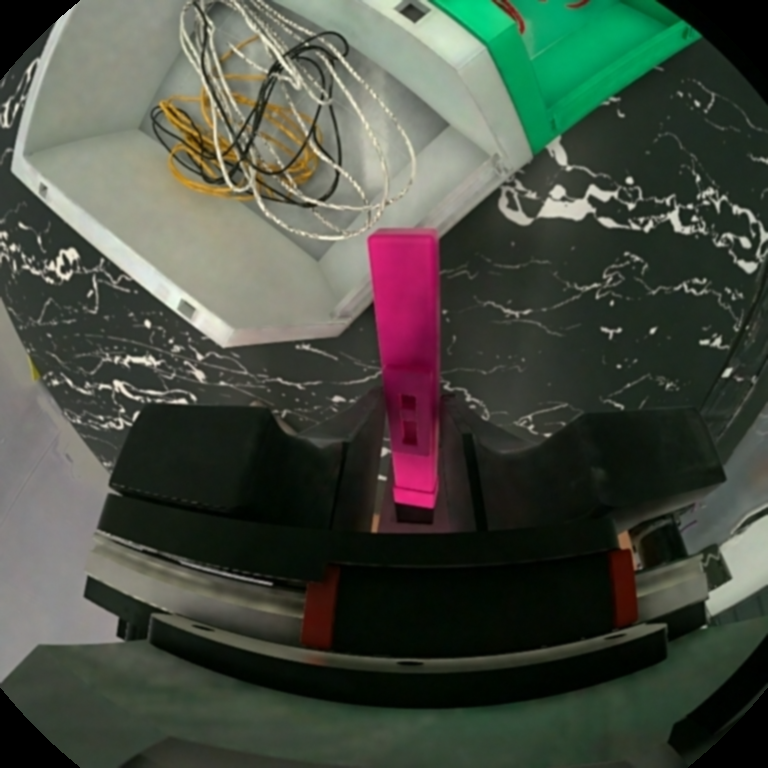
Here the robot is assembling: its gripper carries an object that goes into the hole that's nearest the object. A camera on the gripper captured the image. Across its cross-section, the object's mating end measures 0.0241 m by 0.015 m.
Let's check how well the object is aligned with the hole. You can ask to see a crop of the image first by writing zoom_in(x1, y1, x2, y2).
zoom_in(310, 390, 480, 560)
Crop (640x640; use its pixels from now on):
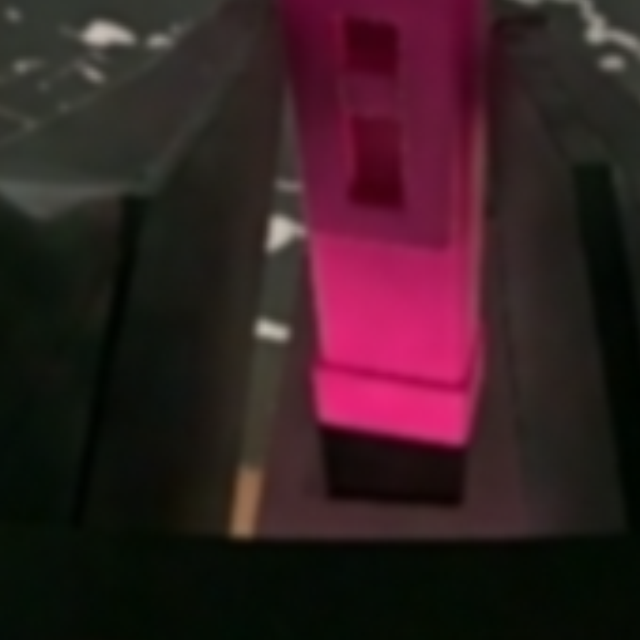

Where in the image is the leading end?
[401, 398]

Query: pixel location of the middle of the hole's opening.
[387, 455]

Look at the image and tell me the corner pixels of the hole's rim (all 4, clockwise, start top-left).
[314, 405], [470, 414], [464, 507], [300, 497]

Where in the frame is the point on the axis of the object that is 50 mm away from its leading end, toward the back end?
[395, 201]

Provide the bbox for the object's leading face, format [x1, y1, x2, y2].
[318, 349, 482, 449]

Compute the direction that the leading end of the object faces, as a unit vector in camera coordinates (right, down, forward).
[0.09, 0.77, 0.63]

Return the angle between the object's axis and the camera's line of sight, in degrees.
31.5°

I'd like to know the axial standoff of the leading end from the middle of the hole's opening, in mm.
19.4 mm

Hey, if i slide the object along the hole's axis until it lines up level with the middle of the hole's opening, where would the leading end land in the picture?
[403, 455]

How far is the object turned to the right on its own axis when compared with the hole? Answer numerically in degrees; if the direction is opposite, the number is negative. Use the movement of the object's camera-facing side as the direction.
-7.1

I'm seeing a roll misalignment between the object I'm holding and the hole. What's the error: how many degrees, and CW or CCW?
7.1° CW

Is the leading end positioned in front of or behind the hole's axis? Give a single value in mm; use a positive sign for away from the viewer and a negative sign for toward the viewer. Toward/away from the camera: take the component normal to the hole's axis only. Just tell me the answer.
0.0

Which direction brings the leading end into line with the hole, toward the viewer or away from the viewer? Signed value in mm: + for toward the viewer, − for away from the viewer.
0.0

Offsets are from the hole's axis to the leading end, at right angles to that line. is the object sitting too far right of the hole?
yes
